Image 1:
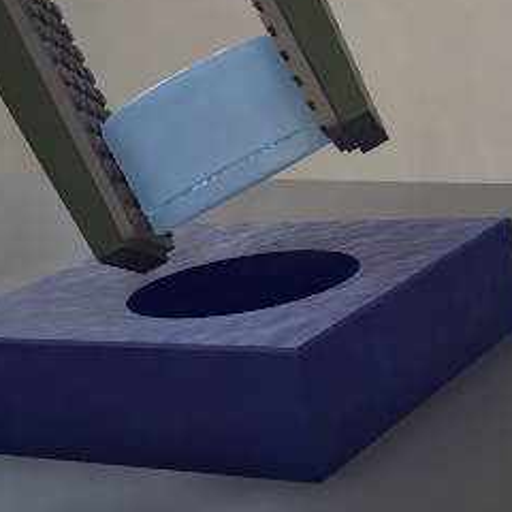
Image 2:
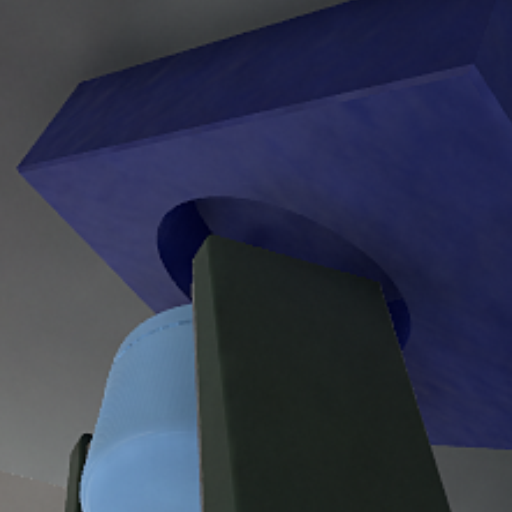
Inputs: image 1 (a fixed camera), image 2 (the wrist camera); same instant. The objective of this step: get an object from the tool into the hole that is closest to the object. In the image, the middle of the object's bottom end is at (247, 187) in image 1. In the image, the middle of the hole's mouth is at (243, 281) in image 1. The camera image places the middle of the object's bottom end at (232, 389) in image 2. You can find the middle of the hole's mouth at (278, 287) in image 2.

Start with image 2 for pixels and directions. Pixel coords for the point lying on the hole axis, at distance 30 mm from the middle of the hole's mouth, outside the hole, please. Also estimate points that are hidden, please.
(185, 495)

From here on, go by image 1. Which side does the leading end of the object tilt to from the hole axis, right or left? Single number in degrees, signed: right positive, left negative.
19

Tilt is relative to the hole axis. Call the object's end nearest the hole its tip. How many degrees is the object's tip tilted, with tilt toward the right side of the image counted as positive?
19°

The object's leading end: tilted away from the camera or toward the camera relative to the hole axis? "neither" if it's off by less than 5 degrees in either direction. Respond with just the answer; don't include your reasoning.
Toward

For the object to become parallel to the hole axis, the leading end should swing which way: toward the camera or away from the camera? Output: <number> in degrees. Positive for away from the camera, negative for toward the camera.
11

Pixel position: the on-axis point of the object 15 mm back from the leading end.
(199, 102)

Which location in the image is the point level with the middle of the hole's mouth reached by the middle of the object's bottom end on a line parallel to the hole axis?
(262, 278)

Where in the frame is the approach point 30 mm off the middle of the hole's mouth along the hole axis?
(210, 92)

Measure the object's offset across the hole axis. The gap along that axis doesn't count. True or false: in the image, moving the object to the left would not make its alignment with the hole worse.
True

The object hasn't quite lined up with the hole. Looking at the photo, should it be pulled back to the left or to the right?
It should be pulled back to the left.

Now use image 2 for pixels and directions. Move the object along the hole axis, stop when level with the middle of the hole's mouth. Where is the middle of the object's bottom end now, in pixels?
(273, 297)

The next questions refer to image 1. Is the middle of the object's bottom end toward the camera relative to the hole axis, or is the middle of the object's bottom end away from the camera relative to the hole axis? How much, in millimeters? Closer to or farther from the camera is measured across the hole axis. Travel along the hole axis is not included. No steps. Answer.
Away, 0.2 mm

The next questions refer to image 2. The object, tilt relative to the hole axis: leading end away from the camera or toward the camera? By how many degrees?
Away, 19 degrees
